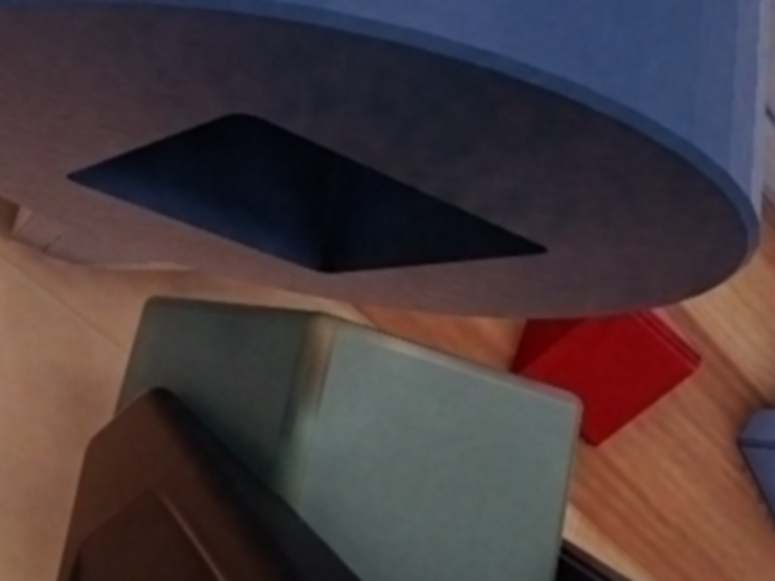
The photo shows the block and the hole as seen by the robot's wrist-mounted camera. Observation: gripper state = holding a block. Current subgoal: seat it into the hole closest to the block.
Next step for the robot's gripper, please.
Tilt the block's tail end 2.5° to the right and 4.4° nearer to the camera, pivoting on its leading end. Move the block 7.7 mm to the left and 3.2 mm nearer to the camera. Then slide it straight in.
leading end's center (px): (353, 340)
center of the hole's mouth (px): (292, 212)
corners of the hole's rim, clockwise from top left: (60, 177), (238, 107), (556, 252), (324, 274)
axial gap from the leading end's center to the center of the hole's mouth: 9.9 mm
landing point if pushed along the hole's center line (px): (371, 237)
